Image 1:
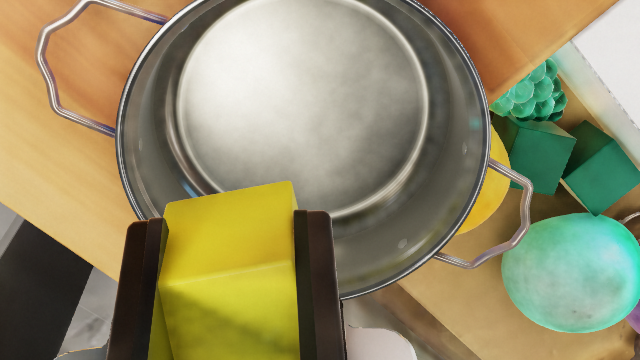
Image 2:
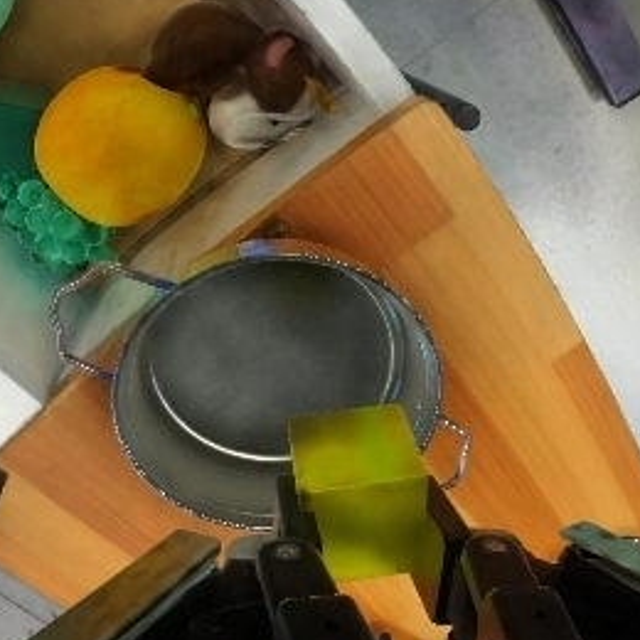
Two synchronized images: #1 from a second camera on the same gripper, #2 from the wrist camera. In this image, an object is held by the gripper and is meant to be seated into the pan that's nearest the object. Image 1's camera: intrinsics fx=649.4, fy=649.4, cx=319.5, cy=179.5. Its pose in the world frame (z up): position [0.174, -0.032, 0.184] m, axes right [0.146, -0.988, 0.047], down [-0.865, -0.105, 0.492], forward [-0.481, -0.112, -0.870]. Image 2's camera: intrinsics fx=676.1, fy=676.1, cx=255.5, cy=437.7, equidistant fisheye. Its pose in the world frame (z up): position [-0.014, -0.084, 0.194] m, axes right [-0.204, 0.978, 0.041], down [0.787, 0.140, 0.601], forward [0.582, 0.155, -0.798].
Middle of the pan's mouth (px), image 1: (305,160)
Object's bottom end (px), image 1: (245,245)
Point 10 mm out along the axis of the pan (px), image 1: (306,179)
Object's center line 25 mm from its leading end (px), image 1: (237,320)
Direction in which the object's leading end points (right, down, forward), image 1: [-0.04, -0.51, 0.86]
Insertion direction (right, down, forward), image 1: [-0.05, -0.49, 0.87]
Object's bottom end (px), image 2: (347,457)
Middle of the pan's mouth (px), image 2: (280,411)
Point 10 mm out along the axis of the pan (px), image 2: (282,431)
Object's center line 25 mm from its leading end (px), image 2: (363,524)
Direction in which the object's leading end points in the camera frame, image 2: [-0.05, -0.59, 0.81]
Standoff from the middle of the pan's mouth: 29.3 mm
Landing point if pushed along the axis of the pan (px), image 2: (332,395)
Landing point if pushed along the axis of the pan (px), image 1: (251,182)
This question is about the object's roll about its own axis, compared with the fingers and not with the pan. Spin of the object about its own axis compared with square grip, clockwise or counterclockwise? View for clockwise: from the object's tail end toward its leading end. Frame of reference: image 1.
Counterclockwise
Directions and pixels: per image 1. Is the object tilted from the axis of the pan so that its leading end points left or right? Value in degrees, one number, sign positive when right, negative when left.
0
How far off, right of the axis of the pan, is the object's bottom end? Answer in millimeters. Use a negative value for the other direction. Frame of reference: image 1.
-14.5
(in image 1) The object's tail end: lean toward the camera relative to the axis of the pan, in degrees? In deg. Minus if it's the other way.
-1
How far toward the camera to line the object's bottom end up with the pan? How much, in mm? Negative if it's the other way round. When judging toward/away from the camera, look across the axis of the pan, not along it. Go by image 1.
7.1
